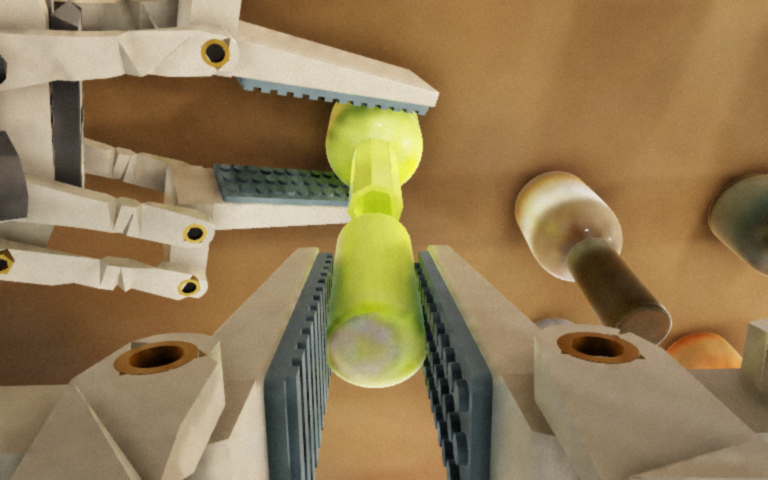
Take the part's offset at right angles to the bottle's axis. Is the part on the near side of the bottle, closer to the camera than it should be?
No
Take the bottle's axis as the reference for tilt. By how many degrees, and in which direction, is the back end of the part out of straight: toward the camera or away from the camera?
2°, toward the camera
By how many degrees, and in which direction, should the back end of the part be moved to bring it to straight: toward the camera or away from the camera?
2°, away from the camera
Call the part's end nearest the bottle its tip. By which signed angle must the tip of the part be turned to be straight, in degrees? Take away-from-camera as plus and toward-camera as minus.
-2°
